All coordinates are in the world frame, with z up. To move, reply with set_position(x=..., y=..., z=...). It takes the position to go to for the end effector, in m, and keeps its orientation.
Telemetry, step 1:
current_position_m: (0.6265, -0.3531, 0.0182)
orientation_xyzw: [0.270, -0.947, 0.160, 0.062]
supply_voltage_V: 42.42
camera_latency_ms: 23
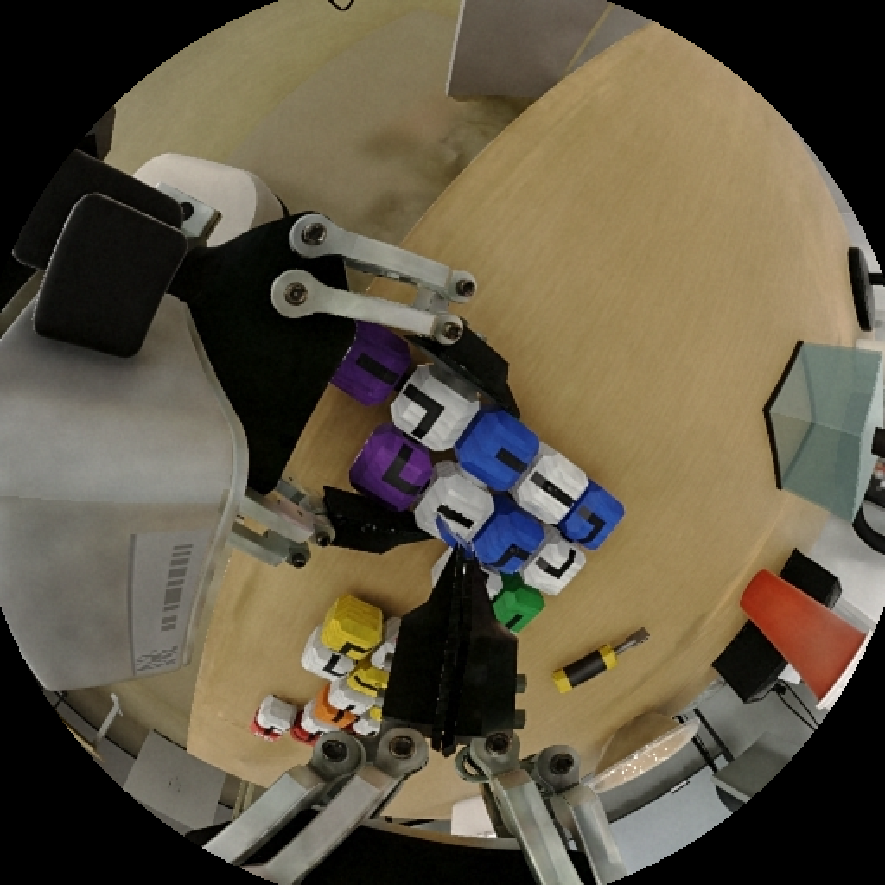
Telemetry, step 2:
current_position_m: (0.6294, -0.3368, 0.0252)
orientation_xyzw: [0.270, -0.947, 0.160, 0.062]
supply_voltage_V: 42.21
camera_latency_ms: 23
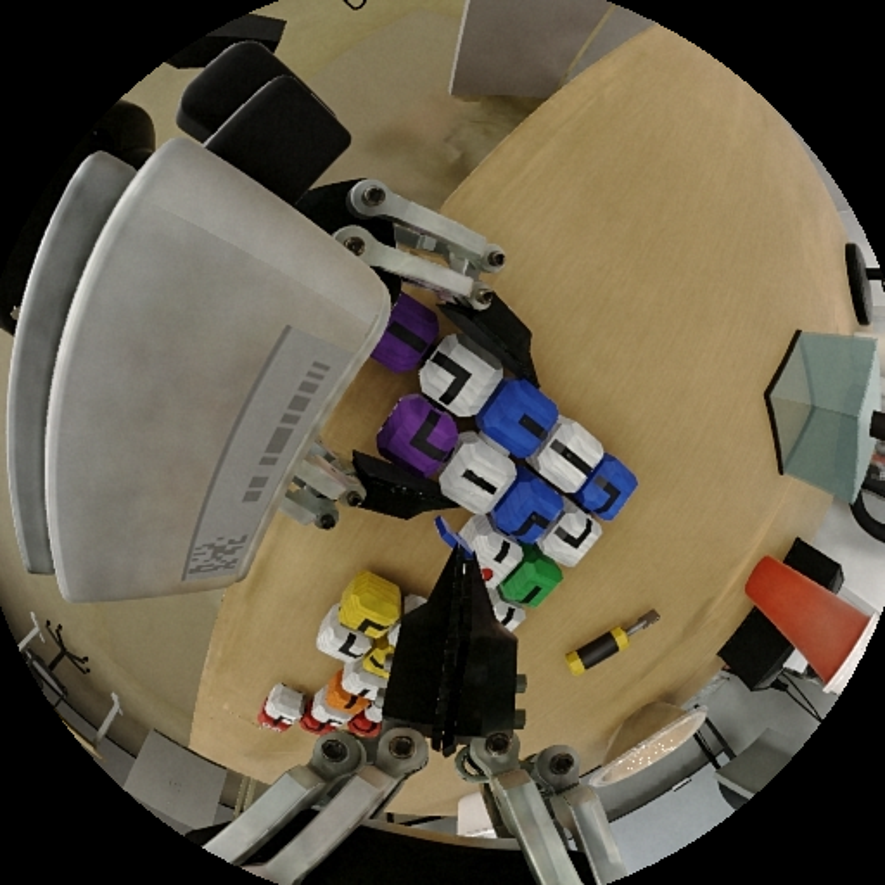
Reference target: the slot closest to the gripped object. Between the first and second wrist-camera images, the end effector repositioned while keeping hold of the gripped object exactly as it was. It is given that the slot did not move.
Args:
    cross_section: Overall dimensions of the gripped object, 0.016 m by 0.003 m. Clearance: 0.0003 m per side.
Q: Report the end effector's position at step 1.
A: (0.6265, -0.3531, 0.0182)
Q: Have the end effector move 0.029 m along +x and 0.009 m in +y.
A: set_position(x=0.6584, y=-0.3278, z=0.0252)
